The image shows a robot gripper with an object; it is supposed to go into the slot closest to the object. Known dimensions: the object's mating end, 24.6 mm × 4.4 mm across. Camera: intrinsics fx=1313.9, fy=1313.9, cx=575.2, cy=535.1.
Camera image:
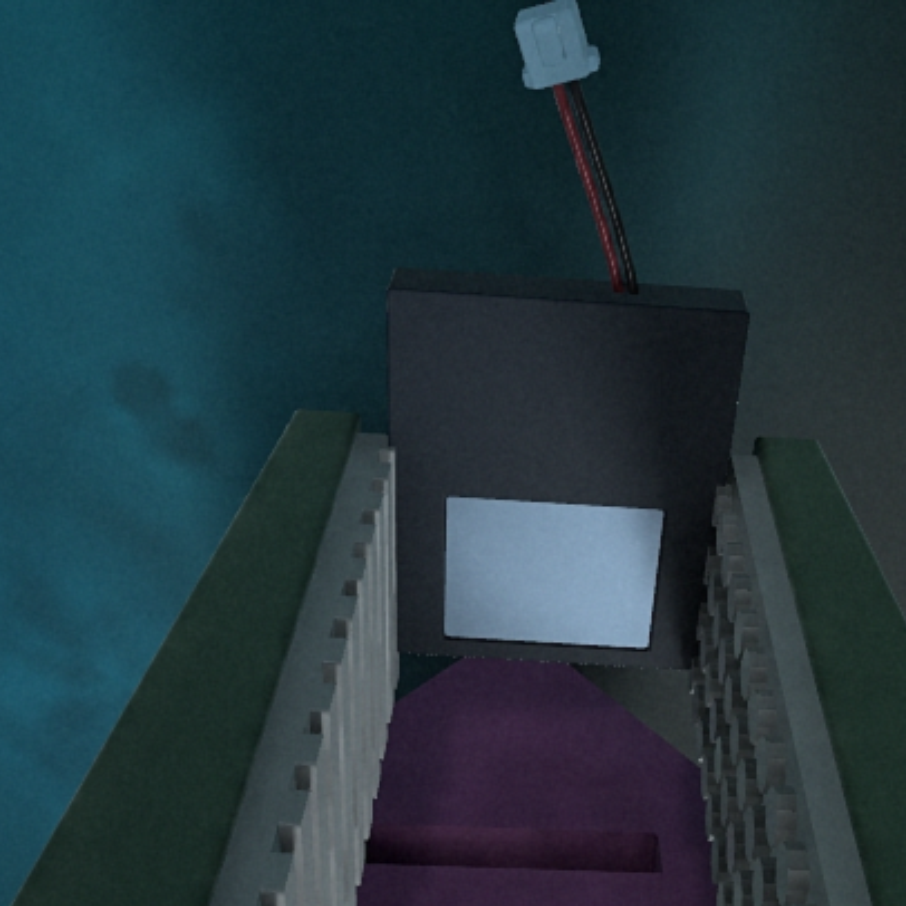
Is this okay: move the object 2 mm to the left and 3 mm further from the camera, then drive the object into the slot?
Not yet. That move goes the wrong way. Swing the object's back end 9 degrees further from the camera, pivoting on its leading end. Move the object 2 mm to the left and 3 mm nearer to the camera. Then slide it straight in.
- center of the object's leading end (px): (545, 645)
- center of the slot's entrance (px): (507, 847)
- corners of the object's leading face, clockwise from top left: (396, 620), (695, 638), (699, 671), (389, 652)
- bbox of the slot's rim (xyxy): [348, 823, 663, 873]
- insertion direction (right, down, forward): [-0.06, 0.92, 0.39]
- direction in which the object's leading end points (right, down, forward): [-0.07, 0.85, 0.52]

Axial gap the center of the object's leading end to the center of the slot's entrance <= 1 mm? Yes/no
no
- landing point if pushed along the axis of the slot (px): (535, 825)
